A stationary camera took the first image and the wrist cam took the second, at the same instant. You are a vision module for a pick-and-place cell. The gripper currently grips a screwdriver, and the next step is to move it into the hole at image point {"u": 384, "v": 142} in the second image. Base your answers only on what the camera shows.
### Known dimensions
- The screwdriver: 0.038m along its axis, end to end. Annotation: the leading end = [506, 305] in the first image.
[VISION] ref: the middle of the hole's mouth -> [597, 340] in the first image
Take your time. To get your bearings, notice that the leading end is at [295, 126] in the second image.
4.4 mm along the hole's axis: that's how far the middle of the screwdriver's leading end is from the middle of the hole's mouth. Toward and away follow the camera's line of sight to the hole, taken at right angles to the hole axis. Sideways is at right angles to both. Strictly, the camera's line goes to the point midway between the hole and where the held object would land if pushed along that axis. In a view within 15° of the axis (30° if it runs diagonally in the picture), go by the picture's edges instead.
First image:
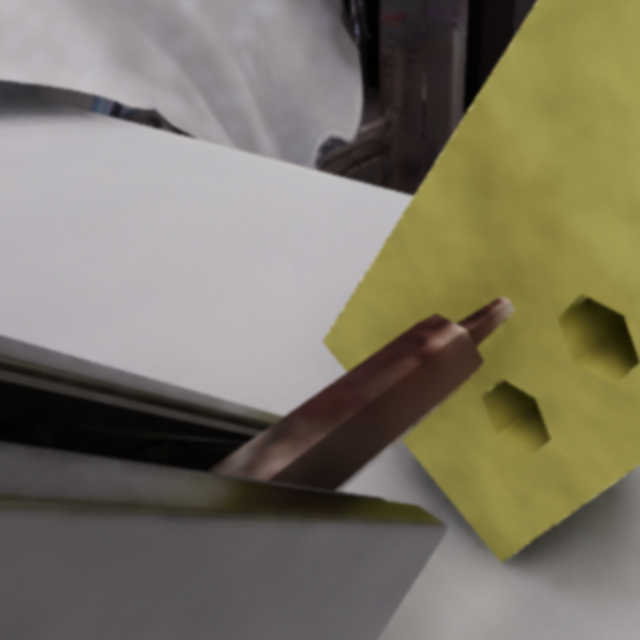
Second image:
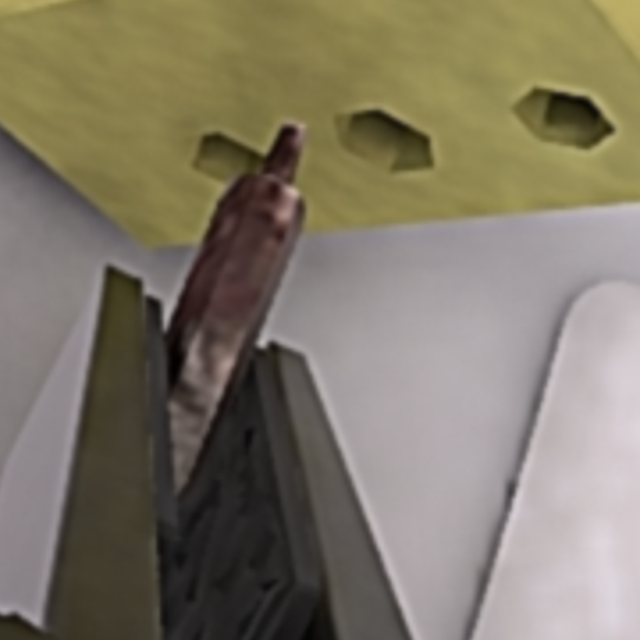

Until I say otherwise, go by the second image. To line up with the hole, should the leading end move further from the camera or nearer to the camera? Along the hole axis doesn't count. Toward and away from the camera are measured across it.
Further
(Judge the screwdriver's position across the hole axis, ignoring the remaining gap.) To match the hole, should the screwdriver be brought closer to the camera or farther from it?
Farther
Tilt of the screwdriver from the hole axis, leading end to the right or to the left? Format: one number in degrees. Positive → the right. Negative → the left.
1
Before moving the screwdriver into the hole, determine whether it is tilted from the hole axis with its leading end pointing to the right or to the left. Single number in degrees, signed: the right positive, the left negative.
1
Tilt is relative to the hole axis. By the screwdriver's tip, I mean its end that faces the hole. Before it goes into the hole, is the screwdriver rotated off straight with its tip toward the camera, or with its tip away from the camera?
It's rotated with its tip toward the camera.
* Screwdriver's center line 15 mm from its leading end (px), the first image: [384, 399]
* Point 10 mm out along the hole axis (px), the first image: [534, 389]
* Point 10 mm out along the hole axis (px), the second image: [354, 227]
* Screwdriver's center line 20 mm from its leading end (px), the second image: [219, 315]
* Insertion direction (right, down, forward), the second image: [0.33, -0.85, 0.42]
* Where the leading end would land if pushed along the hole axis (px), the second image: [309, 89]
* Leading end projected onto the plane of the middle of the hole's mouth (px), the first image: [534, 288]
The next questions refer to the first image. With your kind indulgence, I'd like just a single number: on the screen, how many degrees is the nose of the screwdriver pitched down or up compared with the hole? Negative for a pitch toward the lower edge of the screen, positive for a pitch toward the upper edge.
+6°
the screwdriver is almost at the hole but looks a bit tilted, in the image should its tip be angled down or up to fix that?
its tip should be angled down.
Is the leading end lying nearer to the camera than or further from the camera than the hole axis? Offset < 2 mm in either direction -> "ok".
Further
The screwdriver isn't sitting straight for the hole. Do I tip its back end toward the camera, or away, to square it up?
Toward
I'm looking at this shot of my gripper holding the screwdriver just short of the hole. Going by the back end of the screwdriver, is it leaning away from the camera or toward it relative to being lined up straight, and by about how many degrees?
Away from the camera, 7°
